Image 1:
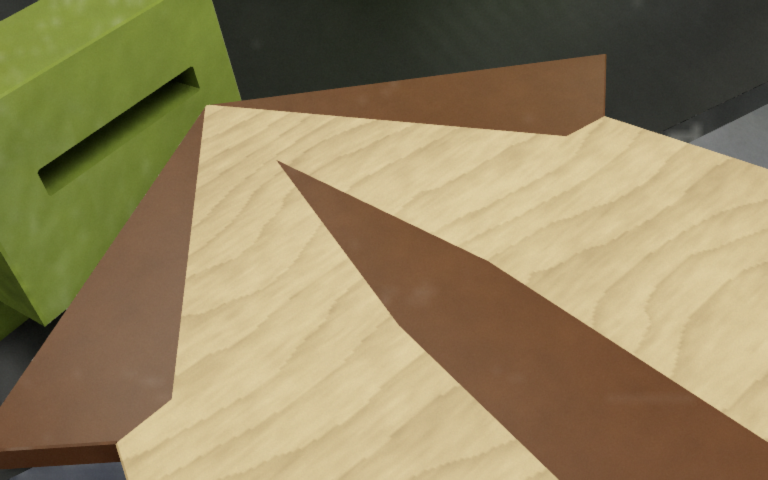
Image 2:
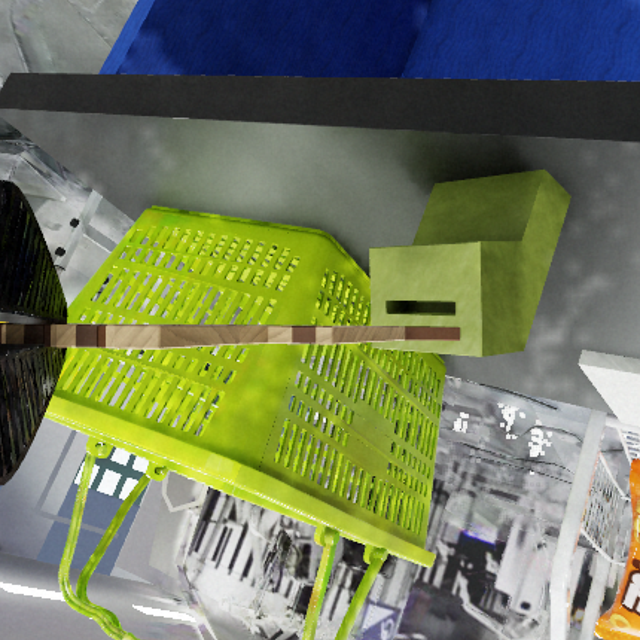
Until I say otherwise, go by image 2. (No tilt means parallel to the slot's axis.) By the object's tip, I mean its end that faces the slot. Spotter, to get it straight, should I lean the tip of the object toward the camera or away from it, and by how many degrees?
Toward the camera, 16°
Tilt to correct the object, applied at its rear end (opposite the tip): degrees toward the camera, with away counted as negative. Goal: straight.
-16°
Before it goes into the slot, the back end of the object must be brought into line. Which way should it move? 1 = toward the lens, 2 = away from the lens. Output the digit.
2
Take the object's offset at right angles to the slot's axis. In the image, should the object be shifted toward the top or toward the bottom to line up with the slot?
Toward the top
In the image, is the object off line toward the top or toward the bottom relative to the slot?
Toward the bottom
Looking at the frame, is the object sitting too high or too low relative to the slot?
Too low
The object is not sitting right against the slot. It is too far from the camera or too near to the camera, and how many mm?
Too far from the camera, by 2.8 mm.
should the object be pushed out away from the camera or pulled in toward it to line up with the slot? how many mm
pulled in toward the camera, 2.8 mm
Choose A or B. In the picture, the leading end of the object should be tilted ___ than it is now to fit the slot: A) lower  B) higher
B
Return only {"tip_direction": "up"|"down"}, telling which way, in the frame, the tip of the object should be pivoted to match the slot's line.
{"tip_direction": "up"}
